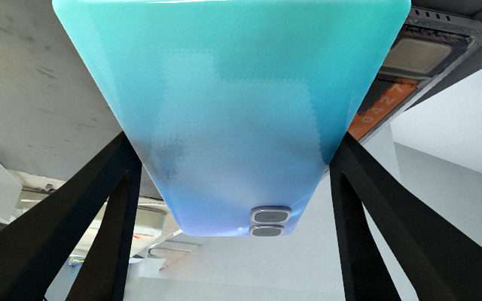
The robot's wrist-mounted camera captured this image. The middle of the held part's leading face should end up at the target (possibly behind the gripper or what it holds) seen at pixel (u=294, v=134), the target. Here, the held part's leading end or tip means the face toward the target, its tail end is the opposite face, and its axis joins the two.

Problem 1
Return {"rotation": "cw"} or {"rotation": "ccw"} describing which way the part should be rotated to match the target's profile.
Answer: {"rotation": "cw"}
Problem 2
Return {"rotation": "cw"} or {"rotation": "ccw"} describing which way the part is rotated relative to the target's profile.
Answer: {"rotation": "ccw"}
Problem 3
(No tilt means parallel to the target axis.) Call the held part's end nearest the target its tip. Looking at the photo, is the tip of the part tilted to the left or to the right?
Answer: To the left.
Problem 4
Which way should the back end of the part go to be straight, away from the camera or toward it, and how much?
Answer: Away from the camera, 6 degrees.
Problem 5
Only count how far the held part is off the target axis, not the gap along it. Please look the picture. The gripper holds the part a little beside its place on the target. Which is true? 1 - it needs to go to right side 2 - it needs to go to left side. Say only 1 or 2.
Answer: 1
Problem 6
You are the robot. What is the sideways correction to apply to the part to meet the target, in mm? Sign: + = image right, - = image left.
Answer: +24.9 mm
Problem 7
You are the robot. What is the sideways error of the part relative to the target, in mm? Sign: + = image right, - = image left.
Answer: -24.9 mm
